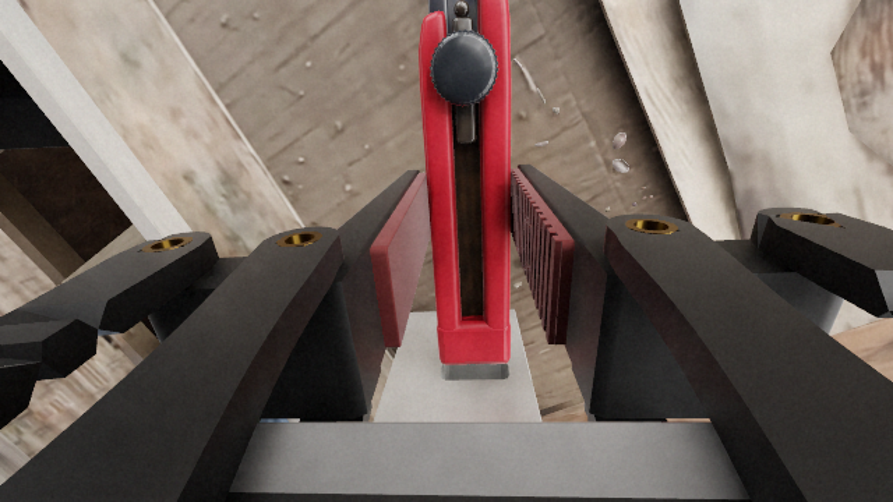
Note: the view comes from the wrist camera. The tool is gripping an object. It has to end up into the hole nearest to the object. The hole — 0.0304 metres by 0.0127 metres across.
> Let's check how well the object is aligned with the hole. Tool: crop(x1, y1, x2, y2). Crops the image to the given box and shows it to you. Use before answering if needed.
crop(290, 80, 680, 470)
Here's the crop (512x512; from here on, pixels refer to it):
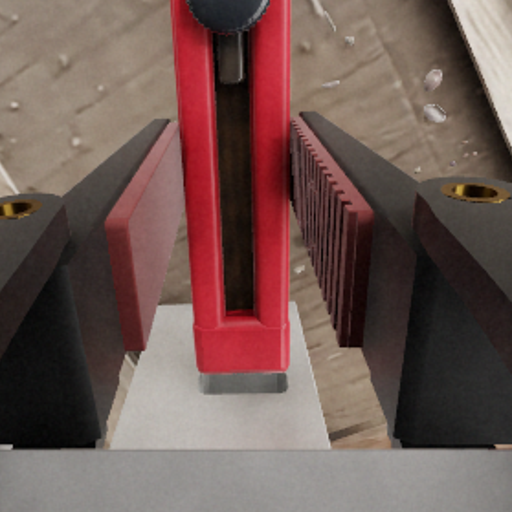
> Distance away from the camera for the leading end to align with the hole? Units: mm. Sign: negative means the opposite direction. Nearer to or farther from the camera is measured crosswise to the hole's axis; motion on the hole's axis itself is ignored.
6.3
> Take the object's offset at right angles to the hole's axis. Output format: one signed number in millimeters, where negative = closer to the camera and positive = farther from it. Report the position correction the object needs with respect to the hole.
6.3
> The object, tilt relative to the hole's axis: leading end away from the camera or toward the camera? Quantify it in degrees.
1° away
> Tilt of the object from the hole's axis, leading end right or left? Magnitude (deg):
1° left
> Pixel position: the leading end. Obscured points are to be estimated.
[242, 366]
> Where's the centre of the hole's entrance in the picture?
[242, 381]
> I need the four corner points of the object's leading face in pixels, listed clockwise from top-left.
[199, 357], [285, 355], [289, 375], [197, 377]
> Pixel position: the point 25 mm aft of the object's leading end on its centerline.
[239, 297]
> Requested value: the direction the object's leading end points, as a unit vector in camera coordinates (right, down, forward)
[0.06, 0.94, 0.34]
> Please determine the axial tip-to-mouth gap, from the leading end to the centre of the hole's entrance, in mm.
10.8
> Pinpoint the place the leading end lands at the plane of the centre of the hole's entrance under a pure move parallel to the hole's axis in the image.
[243, 393]
